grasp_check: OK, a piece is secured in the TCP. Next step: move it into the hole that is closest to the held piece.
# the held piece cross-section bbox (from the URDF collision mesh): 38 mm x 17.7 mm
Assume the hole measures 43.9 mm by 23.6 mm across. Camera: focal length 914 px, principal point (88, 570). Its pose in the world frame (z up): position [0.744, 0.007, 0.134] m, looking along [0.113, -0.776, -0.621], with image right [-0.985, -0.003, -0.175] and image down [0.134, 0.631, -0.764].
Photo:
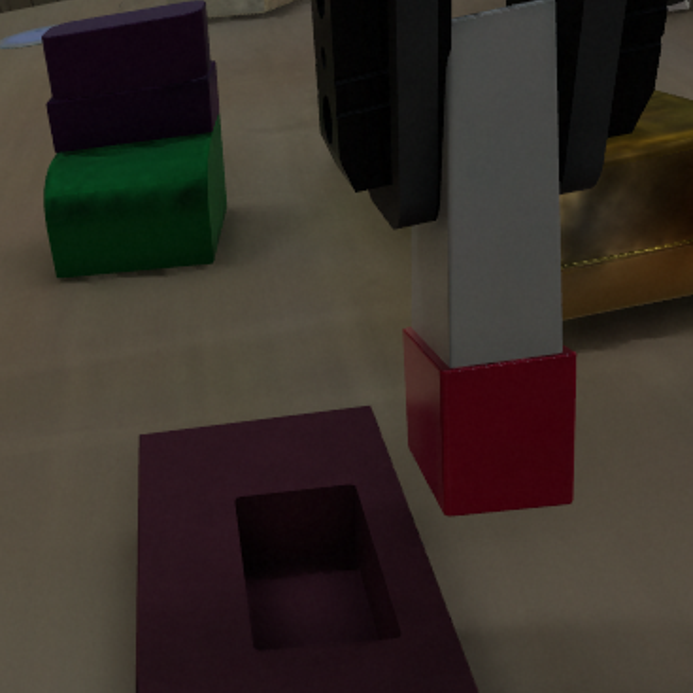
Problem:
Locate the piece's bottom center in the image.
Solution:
(480, 472)

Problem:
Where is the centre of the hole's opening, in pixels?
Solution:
(309, 559)

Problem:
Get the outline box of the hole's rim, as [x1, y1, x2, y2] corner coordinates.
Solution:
[234, 483, 402, 651]

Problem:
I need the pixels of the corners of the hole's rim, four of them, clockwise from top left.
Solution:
(234, 497), (354, 483), (402, 637), (253, 651)

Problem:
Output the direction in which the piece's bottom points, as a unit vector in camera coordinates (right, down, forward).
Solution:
[0.17, 0.91, 0.37]

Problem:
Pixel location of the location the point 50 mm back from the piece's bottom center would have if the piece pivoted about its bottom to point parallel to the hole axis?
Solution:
(515, 153)

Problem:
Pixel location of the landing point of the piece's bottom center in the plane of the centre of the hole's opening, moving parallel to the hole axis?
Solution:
(472, 547)

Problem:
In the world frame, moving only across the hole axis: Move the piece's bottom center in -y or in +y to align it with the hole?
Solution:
-y

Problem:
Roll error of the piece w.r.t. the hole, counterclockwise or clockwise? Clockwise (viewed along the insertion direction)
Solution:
Clockwise

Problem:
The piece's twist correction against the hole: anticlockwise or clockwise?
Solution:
The twist correction is anticlockwise.

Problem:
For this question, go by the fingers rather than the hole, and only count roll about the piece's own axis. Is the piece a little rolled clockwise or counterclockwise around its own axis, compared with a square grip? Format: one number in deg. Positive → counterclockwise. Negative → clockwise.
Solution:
-5.8

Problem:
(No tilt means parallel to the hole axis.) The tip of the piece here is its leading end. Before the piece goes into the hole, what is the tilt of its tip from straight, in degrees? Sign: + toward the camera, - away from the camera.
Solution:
+16.0°

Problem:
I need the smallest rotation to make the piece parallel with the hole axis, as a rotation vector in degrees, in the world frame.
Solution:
[-17, 0, 0]

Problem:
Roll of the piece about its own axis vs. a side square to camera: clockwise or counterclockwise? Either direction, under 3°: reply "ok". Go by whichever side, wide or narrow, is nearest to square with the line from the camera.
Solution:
Counterclockwise

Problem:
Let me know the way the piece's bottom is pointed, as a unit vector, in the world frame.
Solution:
[-0.01, 0.29, -0.96]

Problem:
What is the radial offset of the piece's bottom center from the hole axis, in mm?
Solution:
28 mm
